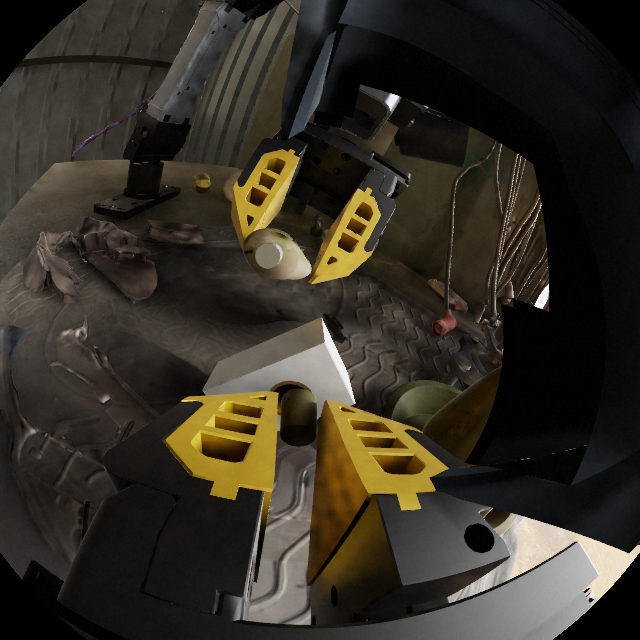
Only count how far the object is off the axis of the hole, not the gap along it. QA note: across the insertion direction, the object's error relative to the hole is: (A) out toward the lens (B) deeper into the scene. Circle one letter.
A
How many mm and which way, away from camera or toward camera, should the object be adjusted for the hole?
4 mm away from the camera.
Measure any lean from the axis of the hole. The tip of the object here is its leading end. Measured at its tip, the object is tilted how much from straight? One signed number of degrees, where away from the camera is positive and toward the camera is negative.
-5°
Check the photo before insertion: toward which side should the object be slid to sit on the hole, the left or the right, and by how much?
The left, 3 mm
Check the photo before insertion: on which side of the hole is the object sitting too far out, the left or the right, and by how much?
The right, 3 mm
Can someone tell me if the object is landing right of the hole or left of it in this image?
It's landing right of it.
